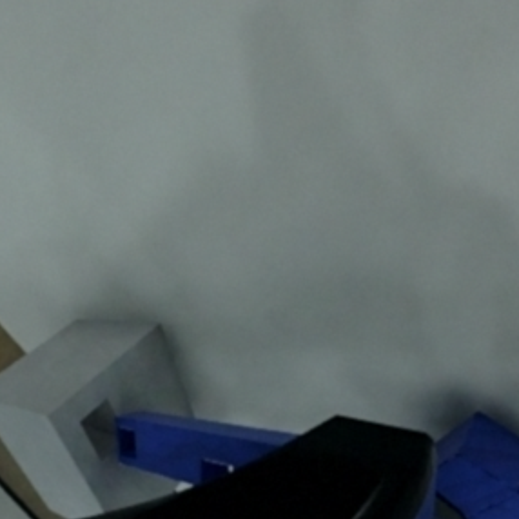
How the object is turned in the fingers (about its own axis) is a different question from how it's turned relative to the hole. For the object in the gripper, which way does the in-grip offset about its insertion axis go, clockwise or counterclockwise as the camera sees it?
clockwise
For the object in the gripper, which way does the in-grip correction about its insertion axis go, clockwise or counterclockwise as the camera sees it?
counterclockwise
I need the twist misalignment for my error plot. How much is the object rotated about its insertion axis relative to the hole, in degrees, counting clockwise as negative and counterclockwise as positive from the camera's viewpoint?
-27°
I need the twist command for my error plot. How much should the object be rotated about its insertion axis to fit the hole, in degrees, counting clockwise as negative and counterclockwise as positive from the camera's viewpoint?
27°
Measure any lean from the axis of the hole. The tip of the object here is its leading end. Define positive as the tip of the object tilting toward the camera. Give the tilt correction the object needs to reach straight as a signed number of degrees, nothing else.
6
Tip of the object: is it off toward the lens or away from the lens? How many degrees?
Away from the lens, 6°
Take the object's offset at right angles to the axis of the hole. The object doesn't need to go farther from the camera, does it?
No, it doesn't.
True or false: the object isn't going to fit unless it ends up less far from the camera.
True
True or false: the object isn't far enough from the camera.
False
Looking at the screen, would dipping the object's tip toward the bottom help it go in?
No
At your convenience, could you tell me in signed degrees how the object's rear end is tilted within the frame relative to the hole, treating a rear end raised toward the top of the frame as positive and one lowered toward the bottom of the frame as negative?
+2°
